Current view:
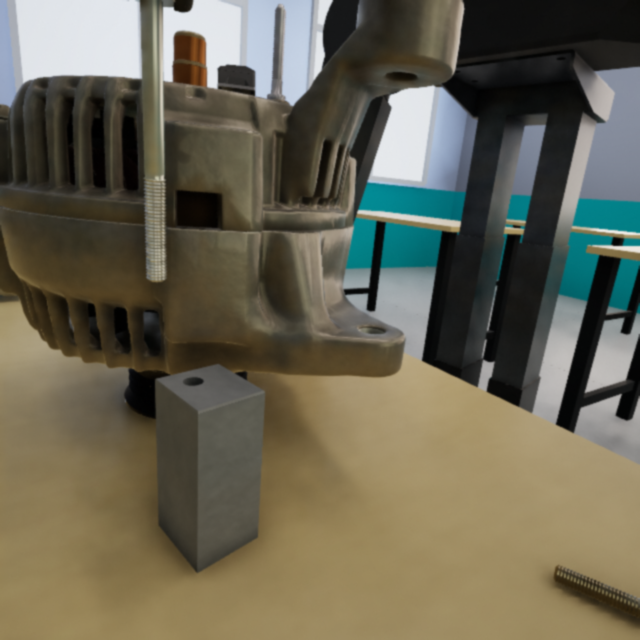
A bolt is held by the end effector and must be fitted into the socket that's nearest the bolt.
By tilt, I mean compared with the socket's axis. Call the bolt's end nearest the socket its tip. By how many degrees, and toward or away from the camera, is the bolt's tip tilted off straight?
7 degrees, away from the camera.

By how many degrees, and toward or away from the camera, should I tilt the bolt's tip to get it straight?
7 degrees, toward the camera.
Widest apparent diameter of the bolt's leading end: 21 px
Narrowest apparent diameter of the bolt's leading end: 6 px
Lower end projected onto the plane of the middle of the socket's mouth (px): [158, 380]

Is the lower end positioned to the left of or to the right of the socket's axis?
Left

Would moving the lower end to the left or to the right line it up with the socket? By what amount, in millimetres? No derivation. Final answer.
Right, 8.7 mm
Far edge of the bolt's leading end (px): [157, 277]
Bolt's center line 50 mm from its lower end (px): [152, 48]
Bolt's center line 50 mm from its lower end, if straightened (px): [151, 53]
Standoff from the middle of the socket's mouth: 27.1 mm

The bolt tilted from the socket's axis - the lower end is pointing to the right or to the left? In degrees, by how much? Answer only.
0°
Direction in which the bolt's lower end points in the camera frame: [-0.12, 0.92, 0.38]
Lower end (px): [156, 280]
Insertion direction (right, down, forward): [-0.08, 0.96, 0.28]
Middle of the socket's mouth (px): [193, 381]
